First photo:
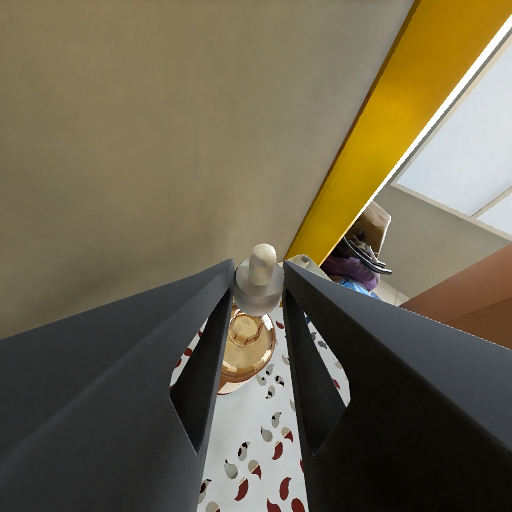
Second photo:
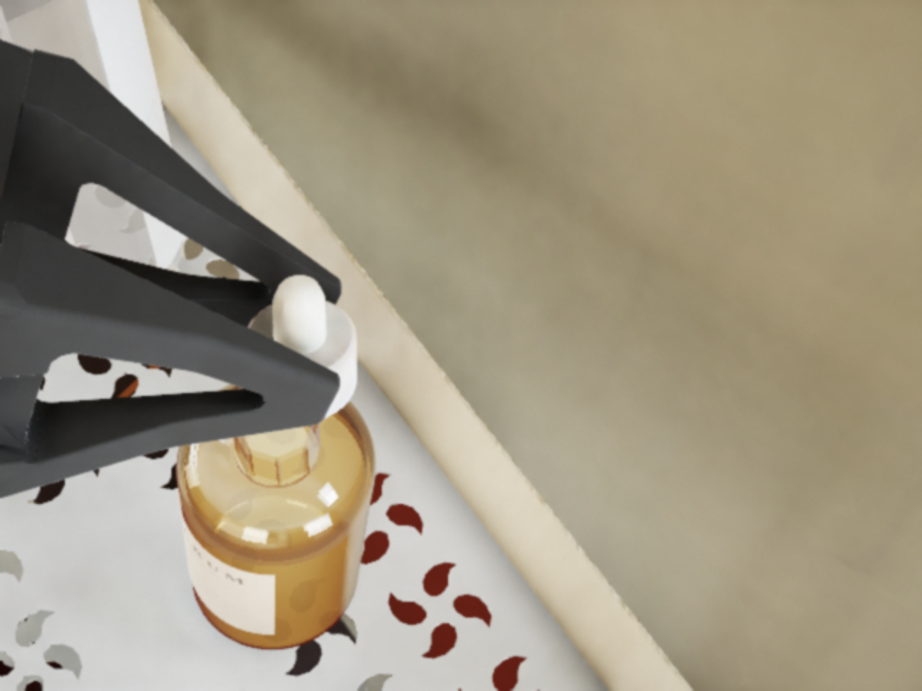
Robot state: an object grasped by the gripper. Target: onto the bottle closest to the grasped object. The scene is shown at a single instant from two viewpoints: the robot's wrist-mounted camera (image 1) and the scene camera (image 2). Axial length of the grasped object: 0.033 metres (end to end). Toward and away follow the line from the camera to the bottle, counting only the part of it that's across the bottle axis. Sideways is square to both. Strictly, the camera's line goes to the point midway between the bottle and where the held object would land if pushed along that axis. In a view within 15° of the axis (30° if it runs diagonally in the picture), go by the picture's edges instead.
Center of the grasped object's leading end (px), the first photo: (256, 293)
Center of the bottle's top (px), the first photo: (248, 321)
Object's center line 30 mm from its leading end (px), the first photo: (258, 257)
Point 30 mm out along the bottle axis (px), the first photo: (259, 297)
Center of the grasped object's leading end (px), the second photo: (301, 380)
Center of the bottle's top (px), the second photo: (275, 424)
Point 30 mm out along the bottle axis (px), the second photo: (270, 361)
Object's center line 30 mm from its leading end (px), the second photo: (291, 287)
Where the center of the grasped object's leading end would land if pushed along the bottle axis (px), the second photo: (303, 425)
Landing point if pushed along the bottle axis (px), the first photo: (249, 311)

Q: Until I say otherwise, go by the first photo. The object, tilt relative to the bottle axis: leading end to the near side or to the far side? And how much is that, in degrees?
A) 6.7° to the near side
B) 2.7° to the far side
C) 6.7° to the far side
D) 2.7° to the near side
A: C

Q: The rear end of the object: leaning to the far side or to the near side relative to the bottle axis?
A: Near side

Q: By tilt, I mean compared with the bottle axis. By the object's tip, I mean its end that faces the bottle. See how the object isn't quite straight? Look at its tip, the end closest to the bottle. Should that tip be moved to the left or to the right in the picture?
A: Left

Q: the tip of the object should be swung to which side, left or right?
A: left

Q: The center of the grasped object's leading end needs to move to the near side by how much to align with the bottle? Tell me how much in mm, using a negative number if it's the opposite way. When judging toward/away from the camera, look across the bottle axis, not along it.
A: 6.2

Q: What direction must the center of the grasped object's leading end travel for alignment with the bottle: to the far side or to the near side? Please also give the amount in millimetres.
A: Near side, 6.2 mm
